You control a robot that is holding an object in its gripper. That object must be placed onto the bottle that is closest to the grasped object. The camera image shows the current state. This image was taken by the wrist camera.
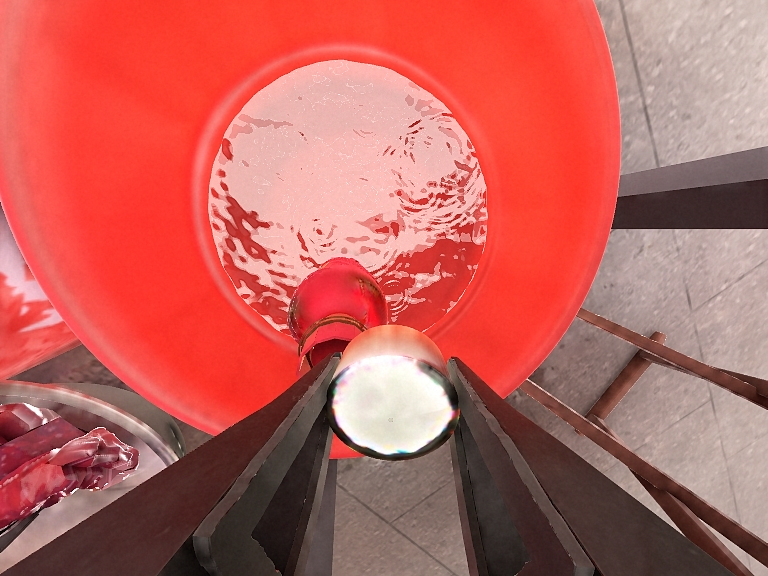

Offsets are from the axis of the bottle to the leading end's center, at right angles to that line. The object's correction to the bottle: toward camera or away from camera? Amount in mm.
Away from camera, 11.0 mm.
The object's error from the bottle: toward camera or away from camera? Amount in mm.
Toward camera, 11.0 mm.
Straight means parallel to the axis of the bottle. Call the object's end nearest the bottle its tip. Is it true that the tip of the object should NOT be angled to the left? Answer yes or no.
no
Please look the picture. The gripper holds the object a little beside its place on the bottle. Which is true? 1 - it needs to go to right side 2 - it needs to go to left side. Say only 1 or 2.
2
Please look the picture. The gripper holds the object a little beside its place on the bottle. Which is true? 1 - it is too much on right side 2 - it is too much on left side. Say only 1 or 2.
1
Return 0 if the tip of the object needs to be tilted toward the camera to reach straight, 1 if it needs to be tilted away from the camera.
1
